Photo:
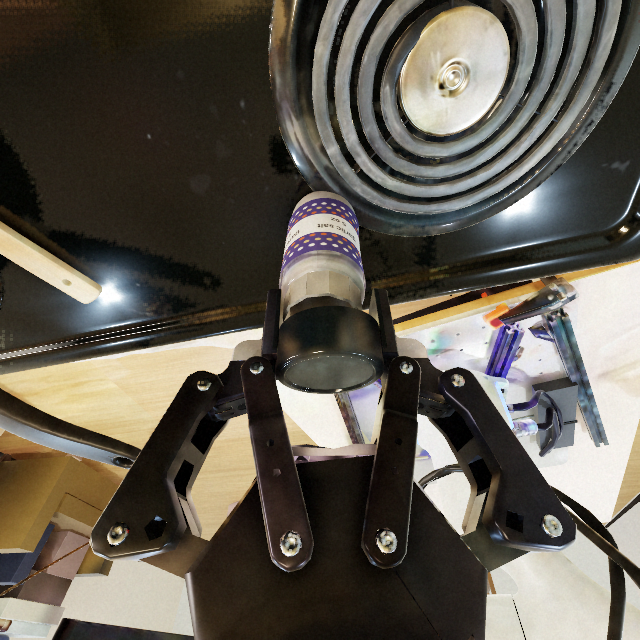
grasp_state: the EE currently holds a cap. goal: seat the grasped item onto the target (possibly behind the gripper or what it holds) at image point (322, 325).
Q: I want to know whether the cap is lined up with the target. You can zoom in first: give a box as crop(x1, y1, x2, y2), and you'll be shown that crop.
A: crop(220, 230, 400, 410)
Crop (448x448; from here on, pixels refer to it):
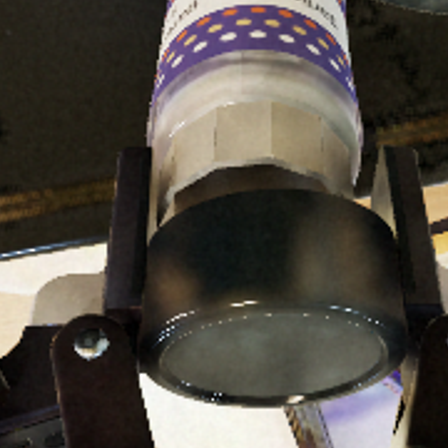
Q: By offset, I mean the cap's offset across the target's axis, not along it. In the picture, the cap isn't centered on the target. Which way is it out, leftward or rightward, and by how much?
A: Rightward, 3 mm
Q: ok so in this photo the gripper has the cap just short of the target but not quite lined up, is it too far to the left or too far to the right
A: too far to the right
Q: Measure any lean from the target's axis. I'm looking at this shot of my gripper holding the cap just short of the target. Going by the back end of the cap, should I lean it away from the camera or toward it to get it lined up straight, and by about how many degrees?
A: Toward the camera, 14°
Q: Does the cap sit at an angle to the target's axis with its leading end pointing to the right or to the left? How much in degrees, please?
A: Left, 1 degree
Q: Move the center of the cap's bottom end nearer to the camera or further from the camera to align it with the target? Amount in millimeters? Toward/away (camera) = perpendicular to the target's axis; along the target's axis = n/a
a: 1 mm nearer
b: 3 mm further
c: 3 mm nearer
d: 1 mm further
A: b
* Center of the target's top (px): [255, 238]
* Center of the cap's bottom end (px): [272, 255]
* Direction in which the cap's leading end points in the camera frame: [0.00, -0.84, 0.54]
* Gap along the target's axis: 8 mm
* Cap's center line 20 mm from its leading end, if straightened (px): [273, 343]
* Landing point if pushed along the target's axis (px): [272, 225]
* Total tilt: 14 degrees
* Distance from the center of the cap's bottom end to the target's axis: 5 mm
